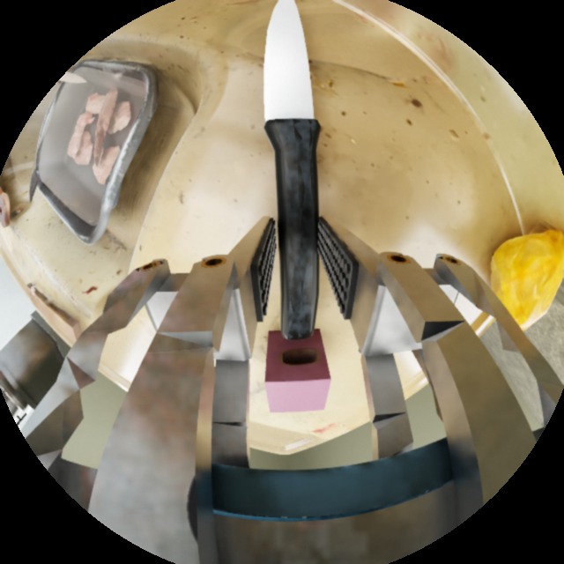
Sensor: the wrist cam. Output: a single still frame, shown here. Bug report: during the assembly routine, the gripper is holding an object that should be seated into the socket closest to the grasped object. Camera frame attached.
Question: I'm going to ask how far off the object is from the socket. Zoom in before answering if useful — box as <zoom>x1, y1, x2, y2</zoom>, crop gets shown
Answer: <zoom>180, 160, 400, 380</zoom>
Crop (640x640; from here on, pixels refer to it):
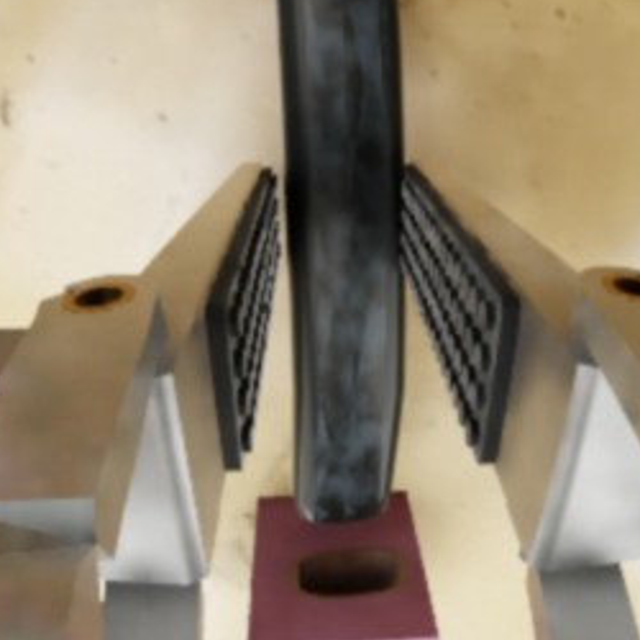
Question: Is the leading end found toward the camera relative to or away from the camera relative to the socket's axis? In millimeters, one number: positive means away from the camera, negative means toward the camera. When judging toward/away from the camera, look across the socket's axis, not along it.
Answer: 12.0
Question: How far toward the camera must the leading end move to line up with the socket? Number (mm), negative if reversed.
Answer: 12.0
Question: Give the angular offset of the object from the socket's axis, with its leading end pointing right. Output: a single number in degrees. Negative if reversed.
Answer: -0.3
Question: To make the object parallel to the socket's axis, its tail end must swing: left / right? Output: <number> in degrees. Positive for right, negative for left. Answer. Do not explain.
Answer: -0.3
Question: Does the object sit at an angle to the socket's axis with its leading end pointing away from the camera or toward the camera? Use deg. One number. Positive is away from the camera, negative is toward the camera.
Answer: 1.6
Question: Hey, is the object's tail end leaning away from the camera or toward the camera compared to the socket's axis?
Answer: toward
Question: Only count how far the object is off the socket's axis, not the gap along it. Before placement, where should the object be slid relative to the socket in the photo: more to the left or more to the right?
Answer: It should be slid more to the right.
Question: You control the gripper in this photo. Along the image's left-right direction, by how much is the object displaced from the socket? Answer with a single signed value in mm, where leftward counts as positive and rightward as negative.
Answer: +2.3 mm
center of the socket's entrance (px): (348, 572)
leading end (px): (340, 513)
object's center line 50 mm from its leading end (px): (341, 347)
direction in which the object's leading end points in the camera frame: [0.04, 0.88, 0.47]
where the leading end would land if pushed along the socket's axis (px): (340, 541)
